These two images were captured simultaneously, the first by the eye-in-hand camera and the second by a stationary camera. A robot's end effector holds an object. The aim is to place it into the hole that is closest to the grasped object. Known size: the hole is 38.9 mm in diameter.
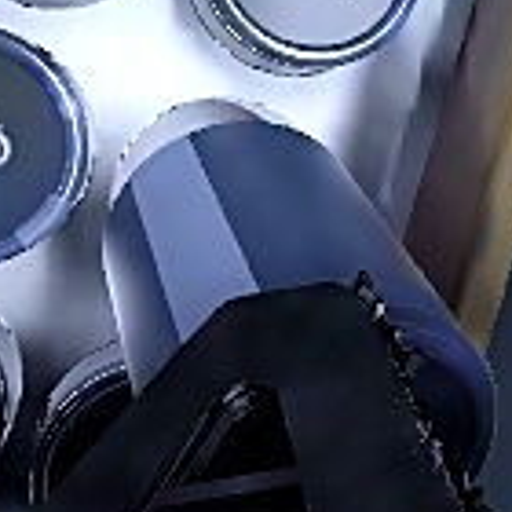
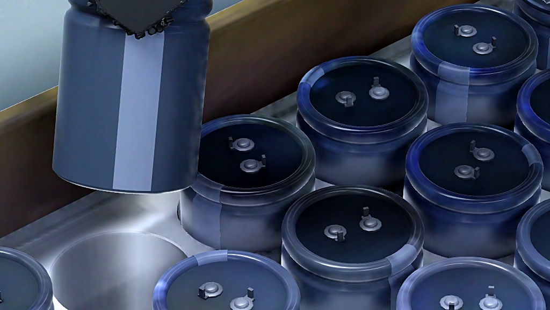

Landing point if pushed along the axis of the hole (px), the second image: (129, 276)
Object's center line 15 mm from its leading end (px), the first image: (260, 288)
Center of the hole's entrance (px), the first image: (223, 205)
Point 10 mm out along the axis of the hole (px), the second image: (120, 246)

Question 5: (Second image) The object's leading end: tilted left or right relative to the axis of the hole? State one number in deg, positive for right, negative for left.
-8

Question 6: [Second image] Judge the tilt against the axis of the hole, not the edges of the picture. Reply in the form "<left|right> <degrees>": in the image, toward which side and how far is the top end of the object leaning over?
right 8
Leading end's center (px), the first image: (234, 233)

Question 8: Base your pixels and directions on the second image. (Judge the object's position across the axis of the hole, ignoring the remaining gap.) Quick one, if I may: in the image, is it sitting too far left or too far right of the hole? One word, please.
right
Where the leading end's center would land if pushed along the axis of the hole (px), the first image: (212, 208)
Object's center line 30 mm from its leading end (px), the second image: (133, 65)
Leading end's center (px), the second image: (124, 176)
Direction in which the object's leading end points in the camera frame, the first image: [-0.39, -0.46, 0.80]

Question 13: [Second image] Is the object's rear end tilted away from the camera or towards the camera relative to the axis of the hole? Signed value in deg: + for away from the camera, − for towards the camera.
23

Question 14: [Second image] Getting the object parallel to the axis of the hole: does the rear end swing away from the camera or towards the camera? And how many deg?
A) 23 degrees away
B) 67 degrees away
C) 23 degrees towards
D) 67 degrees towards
C
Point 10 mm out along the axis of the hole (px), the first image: (230, 211)
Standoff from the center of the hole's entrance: 34 mm
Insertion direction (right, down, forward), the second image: [0.00, 0.81, 0.59]
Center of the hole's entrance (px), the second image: (121, 275)

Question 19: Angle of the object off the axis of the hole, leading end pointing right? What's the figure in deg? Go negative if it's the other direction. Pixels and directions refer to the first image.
-7

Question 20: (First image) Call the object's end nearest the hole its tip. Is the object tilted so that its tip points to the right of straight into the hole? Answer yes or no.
no
